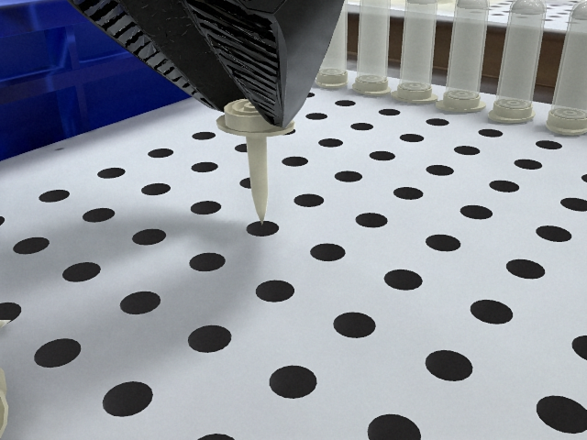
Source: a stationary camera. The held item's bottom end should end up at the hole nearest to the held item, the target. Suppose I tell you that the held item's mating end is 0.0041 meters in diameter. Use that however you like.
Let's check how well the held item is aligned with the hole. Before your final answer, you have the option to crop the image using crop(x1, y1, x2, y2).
crop(220, 140, 350, 270)
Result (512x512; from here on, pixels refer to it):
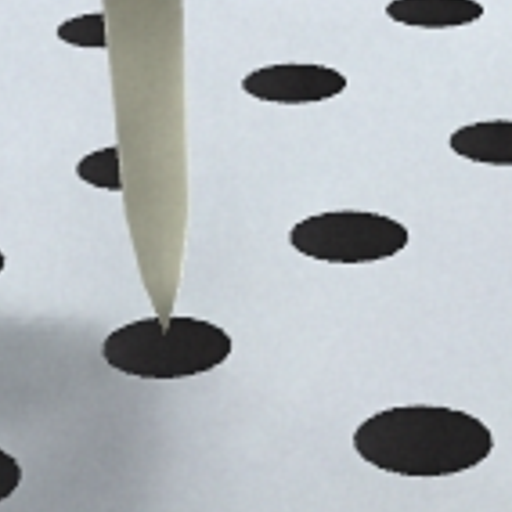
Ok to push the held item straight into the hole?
Yes. It's lined up and straight, so slide it straight in.
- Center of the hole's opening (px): [166, 346]
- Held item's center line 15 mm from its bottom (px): [153, 161]
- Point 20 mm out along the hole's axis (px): [157, 112]
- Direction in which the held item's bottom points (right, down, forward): [0.04, 0.88, 0.48]
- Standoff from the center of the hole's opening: 0.001 m
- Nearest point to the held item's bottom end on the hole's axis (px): [166, 333]
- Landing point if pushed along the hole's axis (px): [166, 348]
